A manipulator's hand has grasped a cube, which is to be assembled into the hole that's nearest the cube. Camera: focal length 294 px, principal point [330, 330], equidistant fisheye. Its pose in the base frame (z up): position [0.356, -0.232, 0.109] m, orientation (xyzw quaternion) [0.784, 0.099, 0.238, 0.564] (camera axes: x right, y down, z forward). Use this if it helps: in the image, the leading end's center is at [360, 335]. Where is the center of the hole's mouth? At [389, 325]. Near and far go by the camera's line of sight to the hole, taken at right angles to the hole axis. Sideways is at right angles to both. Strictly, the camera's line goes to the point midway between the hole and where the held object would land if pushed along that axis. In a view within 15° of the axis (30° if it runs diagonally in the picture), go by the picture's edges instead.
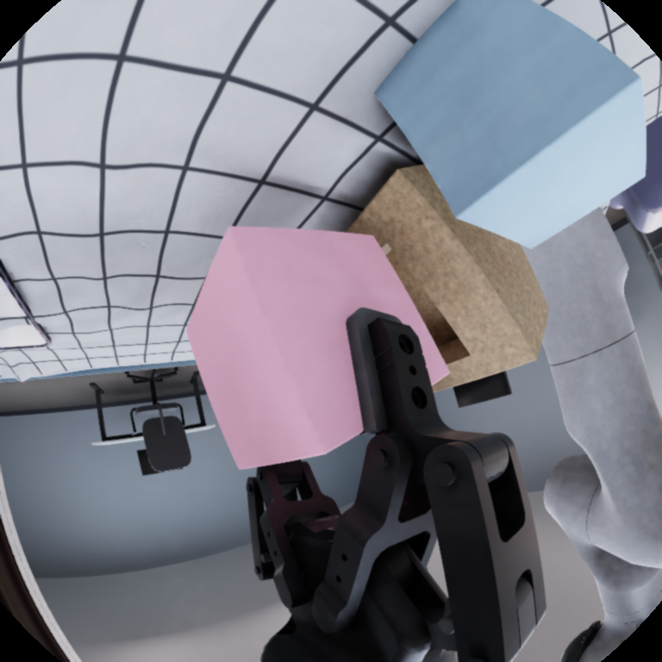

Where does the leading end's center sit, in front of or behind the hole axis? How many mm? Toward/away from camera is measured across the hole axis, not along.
In front, 9.2 mm
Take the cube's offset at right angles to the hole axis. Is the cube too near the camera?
Yes
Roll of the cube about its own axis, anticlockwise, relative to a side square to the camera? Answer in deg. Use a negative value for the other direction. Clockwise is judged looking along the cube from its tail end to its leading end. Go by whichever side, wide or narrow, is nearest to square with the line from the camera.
15
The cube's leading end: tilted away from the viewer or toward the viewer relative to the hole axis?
Away
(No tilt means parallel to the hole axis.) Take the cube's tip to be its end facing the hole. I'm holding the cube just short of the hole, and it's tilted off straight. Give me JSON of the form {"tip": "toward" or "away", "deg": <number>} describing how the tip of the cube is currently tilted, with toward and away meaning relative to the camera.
{"tip": "away", "deg": 14}
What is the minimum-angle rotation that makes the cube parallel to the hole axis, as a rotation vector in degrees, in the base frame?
[5, 17, 11]
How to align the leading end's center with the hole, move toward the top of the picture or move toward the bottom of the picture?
Down
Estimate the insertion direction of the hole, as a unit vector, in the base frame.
[0.90, 0.00, -0.44]
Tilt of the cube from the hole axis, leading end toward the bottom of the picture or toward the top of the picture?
Down
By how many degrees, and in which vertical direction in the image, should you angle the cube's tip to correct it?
16° up
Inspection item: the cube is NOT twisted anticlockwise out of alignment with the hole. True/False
False
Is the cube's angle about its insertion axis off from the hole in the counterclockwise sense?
Yes.
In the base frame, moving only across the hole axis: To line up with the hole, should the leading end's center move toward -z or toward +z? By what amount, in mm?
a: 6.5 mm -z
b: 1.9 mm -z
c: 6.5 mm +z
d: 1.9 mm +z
c
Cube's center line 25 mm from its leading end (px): [323, 346]
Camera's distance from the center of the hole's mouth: 17.0 cm
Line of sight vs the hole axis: 47 degrees
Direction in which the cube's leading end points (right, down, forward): [0.72, -0.17, 0.68]
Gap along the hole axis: 27.5 mm
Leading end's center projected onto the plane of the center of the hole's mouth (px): [390, 309]
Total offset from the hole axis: 11.2 mm
